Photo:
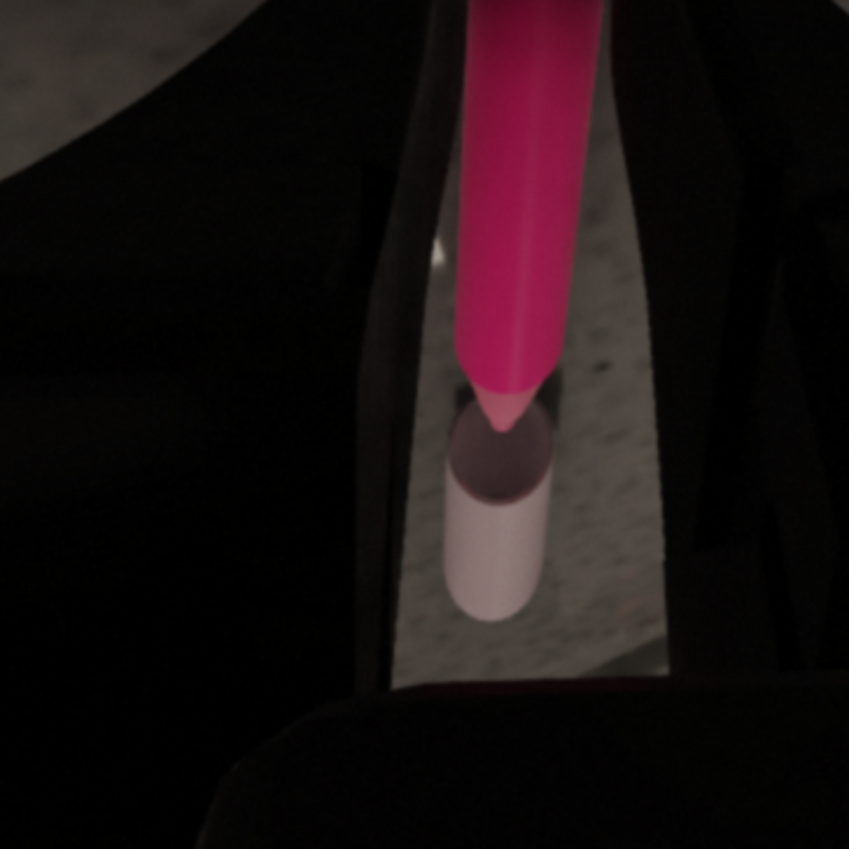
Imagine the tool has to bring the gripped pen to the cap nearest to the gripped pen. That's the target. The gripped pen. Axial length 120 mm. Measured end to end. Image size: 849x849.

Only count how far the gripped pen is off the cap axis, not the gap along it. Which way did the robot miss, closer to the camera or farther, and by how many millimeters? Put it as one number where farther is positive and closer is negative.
+2.0 mm
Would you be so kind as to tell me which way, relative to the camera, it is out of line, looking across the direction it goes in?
Away from the camera
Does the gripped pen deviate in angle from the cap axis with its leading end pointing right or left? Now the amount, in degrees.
0°
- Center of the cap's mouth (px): (501,441)
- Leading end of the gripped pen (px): (502,421)
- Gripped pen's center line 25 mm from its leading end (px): (510,324)
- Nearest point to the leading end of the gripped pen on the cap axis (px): (501,437)
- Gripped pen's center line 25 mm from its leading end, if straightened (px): (508,323)
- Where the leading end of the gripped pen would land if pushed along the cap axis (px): (501,426)
